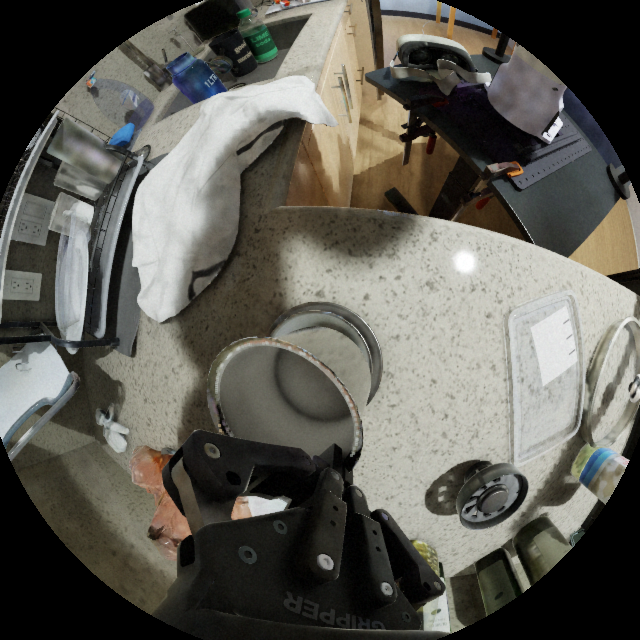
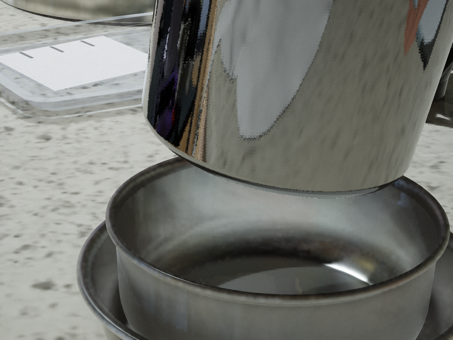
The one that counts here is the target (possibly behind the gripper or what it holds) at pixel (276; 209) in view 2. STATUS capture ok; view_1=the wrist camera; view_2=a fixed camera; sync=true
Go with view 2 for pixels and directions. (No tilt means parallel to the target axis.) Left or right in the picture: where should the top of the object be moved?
Left
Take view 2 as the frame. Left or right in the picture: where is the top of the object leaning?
Right
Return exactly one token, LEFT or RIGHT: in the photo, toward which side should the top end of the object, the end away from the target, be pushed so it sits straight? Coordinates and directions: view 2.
LEFT
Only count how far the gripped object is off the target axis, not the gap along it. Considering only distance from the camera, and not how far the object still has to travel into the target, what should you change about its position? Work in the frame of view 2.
Move it closer to the camera
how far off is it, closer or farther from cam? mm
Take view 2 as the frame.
farther, 11 mm
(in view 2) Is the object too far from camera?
Yes
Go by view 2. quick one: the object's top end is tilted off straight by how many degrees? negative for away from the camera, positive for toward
+4°
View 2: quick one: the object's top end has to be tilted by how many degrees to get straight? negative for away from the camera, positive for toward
-4°
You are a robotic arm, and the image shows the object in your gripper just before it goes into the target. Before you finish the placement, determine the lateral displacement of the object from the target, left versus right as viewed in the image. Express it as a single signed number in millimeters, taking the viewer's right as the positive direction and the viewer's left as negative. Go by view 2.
-1 mm
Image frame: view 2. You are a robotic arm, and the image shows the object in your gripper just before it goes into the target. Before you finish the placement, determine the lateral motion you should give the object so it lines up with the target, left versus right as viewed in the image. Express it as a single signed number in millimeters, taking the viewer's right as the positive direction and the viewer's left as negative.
+1 mm
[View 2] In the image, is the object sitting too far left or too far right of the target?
Left
